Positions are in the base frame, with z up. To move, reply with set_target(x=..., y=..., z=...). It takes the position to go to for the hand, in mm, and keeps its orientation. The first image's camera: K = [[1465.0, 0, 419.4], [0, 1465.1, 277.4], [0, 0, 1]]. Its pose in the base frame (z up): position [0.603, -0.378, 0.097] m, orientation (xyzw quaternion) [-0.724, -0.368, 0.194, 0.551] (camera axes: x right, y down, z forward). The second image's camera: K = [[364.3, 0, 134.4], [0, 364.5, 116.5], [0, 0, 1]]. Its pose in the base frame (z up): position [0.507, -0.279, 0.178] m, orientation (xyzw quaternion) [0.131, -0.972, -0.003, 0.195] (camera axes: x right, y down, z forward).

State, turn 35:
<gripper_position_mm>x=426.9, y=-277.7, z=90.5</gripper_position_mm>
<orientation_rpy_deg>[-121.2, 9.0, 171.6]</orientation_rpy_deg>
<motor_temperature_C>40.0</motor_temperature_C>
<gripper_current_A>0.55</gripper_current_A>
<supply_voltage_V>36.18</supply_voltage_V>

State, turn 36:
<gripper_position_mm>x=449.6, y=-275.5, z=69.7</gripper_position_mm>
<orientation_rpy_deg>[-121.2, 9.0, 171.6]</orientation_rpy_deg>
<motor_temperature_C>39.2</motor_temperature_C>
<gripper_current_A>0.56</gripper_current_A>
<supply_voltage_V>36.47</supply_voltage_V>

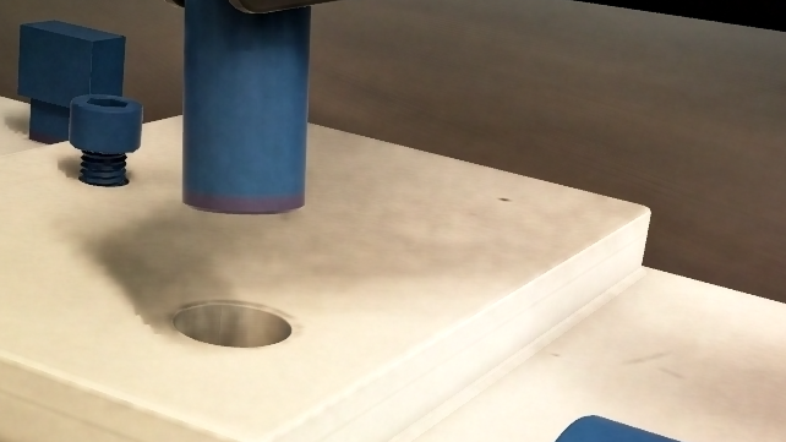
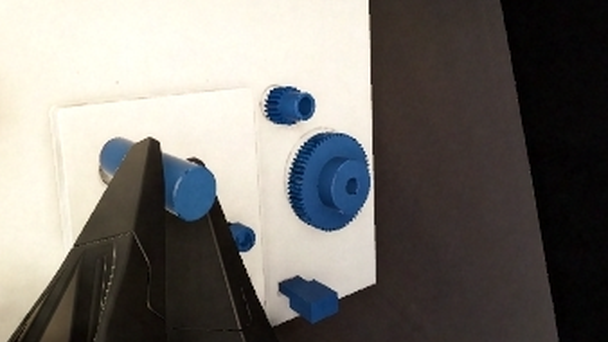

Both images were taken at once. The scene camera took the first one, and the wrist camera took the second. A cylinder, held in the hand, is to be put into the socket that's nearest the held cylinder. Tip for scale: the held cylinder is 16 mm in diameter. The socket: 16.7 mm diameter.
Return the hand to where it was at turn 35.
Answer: set_target(x=426.9, y=-277.7, z=90.5)
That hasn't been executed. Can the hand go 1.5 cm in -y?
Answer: set_target(x=449.6, y=-290.5, z=69.7)
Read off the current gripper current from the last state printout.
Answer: 0.56 A
